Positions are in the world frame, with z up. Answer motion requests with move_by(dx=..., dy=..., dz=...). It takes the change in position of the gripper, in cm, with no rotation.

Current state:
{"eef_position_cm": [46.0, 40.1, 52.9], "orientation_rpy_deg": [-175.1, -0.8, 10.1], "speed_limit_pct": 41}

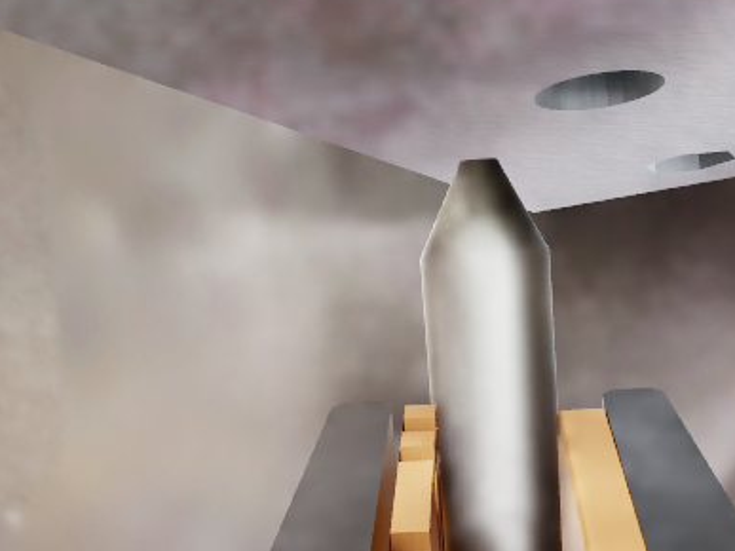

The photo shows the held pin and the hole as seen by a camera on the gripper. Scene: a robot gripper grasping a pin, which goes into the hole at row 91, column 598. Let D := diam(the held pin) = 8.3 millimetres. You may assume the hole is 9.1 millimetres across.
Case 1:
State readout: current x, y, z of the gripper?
[46.0, 40.1, 52.9]

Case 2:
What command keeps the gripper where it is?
move_by(dx=0.0, dy=0.0, dz=0.0)

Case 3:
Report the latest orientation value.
[-175.1, -0.8, 10.1]
